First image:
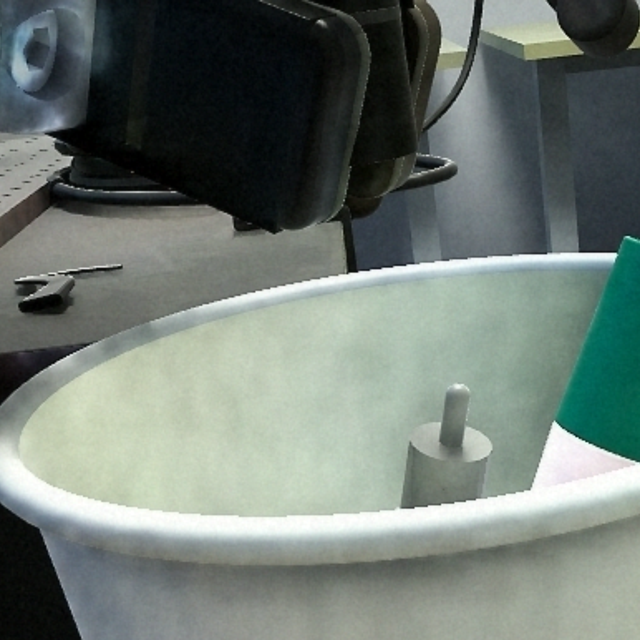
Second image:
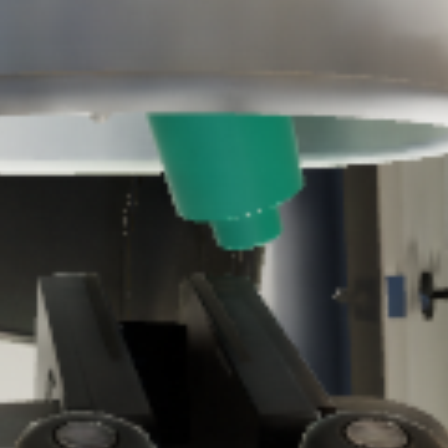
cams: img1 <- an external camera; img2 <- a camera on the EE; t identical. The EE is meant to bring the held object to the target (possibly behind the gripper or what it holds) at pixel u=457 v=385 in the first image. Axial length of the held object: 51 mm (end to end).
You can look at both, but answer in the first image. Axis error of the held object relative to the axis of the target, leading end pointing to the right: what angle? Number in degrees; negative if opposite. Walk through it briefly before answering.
Leading end at [360, 156]
10 mm back along its center line: [346, 56]
If it were straight, that would be at [347, 55]
The difference has a component of 1.2 px to the left
At about 9.93 px/mm, that's 1.2 / 9.93 = 0.1 mm
Its back end leans asin(0.1 / 10) = 1° that way, so its leading end points to the right
=> 1

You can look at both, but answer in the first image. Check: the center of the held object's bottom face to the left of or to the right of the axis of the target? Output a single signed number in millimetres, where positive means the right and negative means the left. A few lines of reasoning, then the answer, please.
Leading end at [360, 156], target at [457, 385]
Gap along the axis ≈ 23.7 mm
Pushed straight on, it lands at [388, 375]
Its miss has a component of 67.0 px to the left
Scale that way ≈ 9.32 px/mm
Offset = 67.0 / 9.32 = 7.2 mm
=> -7.2

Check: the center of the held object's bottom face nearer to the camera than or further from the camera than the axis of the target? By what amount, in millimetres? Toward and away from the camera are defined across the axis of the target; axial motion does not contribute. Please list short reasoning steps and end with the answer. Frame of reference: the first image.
The first image: leading end at [360, 156], target at [457, 385]
The second image: leading end at [138, 323], target at [100, 122]
Let g be the gap along the axis, d the offset away from the first image's camera, and s the offset to the right in the first image
s ≈ -7.2 mm
In the first image it looks 24.6 mm out along the axis: 0.96 g + 0.29 d + 0.01 s = 24.6
In the second image it looks 3.7 mm across the axis (right is positive): 0.93 d + 0.36 s = 3.7
Solving: g = 23.7 mm, d = 6.8 mm
=> 6.8 mm further
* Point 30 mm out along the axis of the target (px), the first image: [424, 91]
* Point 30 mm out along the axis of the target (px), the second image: [106, 373]
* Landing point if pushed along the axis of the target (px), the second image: [133, 113]
